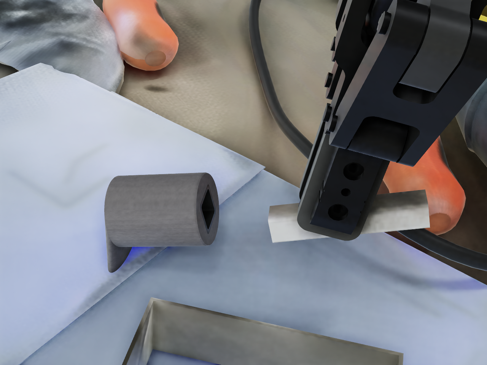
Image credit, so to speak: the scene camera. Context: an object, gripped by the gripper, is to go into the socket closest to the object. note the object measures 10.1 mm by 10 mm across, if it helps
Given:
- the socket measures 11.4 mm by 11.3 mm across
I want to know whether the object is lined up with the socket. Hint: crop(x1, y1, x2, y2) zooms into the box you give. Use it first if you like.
crop(150, 110, 310, 270)
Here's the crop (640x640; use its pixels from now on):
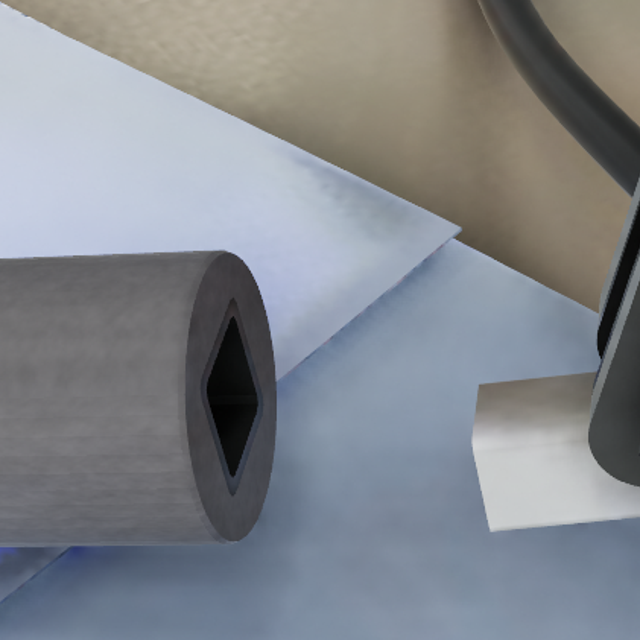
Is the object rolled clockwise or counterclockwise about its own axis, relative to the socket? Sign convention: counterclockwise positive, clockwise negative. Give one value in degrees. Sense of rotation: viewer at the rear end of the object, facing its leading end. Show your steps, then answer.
Across its leading end, its midline runs from [475, 410] to [494, 503]
Matched to the socket, that would run from [475, 414] to [495, 499]
So it's rolled about 6° clockwise
So: -6
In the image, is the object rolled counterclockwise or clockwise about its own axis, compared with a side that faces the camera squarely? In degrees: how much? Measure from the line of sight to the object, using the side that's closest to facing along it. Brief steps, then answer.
Across its leading end, its midline runs from [475, 410] to [494, 503]
Square to the camera, that would run from [479, 400] to [491, 513]
So it's rolled about 34° counterclockwise
So: 34° counterclockwise
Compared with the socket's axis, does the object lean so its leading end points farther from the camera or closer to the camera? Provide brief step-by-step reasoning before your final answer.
If it were straight, the object would be seen about 76° from end-on
It's seen about 81° from end-on
Its rear end leans 81 - 76 = 5° farther from the camera, so its leading end points closer to the camera
So: closer
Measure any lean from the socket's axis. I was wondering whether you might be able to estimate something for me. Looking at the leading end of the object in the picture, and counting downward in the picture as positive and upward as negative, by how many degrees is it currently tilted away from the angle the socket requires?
+5°
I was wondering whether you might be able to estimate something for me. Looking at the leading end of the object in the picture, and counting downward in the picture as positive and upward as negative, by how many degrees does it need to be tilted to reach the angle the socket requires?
-5°
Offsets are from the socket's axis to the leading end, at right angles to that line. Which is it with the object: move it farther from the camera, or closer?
Move it farther from the camera, 5.1 mm.
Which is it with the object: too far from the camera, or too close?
Too close to the camera, 5.1 mm.
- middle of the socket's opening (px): [232, 396]
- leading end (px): [485, 457]
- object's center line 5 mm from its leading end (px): [540, 451]
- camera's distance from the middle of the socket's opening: 27.7 cm
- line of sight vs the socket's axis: 72°
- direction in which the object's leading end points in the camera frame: [-0.98, 0.11, 0.18]
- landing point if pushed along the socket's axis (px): [216, 462]
